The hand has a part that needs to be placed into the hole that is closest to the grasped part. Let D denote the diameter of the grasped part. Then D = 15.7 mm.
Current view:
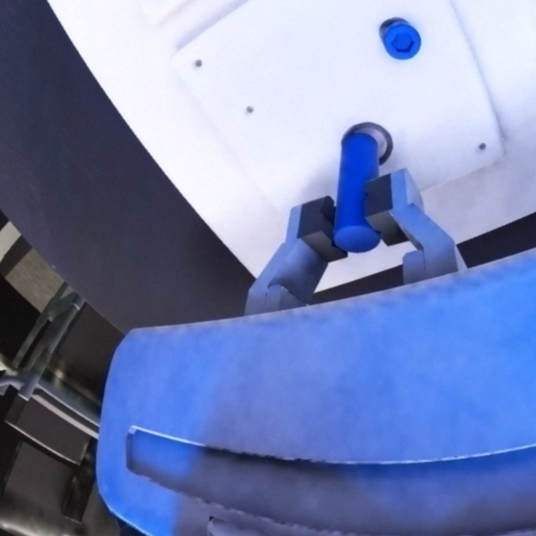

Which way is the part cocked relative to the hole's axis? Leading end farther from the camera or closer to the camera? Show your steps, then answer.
If it were straight, the part would be seen about 27° from end-on
It's seen about 38° from end-on
Its rear end leans 38 - 27 = 11° farther from the camera, so its leading end points closer to the camera
Answer: closer
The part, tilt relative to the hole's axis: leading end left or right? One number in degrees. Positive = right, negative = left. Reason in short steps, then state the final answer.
Leading end at (360, 147)
30 mm back along its center line: (358, 197)
If it were straight, that would be at (359, 185)
The difference has a component of 1.4 px left
At about 2.79 px/mm, that's 1.4 / 2.79 = 0.5 mm
Its rear end leans asin(0.5 / 30) = 1° that way, so its leading end points right
Answer: +1
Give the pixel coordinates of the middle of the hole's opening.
(366, 145)
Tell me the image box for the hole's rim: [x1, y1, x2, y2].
[346, 127, 386, 163]
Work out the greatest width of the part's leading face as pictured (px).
37
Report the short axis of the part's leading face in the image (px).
29
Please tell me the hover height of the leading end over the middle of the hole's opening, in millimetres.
1.9
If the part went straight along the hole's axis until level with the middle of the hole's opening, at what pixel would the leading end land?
(360, 145)
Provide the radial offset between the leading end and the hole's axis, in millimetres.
3.0
